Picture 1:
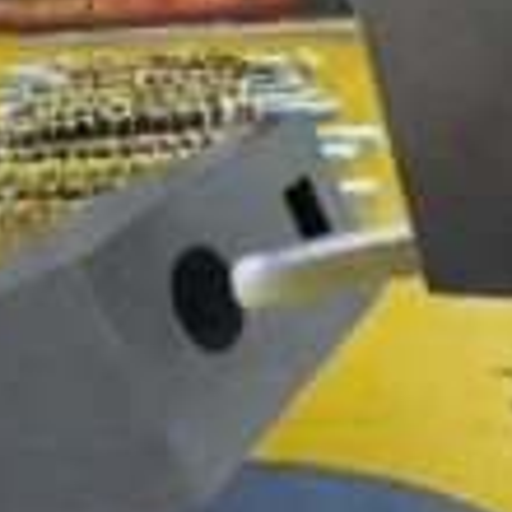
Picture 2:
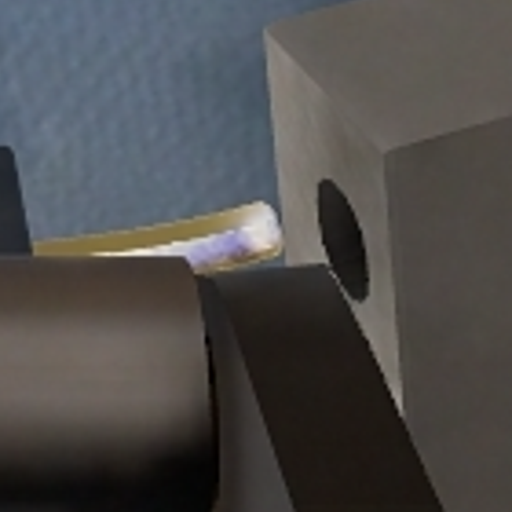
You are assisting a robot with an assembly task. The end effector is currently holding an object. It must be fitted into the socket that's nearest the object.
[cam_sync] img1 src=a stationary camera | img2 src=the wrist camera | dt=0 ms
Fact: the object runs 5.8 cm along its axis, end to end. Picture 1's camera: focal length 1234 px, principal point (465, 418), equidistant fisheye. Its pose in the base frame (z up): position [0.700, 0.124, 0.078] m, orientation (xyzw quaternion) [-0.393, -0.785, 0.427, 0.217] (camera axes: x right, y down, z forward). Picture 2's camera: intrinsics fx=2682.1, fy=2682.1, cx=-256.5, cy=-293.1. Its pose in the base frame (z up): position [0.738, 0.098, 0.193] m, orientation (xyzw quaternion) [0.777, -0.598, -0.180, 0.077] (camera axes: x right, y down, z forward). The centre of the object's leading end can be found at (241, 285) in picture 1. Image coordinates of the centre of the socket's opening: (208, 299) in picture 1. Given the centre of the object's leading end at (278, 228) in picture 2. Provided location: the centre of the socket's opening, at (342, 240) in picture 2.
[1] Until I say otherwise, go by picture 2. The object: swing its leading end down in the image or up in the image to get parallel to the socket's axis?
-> Up

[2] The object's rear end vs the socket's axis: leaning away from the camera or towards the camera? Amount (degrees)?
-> 0°

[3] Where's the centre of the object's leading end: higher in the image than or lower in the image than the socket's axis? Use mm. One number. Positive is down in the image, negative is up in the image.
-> -1.8

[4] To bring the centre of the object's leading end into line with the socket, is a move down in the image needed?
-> Yes

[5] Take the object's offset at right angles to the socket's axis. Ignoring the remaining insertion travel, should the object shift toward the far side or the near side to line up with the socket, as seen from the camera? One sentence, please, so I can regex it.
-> It should shift toward the far side.

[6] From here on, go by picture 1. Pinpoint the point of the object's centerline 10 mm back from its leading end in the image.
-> (377, 258)

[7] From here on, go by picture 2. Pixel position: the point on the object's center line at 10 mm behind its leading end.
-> (122, 248)

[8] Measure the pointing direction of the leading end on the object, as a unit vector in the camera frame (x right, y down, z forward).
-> [0.99, -0.10, 0.13]

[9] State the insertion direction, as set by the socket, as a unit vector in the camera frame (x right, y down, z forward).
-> [0.96, -0.23, 0.17]

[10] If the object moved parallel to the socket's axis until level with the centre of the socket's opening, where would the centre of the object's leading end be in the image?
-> (344, 209)

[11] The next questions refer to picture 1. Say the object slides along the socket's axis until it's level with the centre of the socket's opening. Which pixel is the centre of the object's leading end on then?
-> (185, 305)
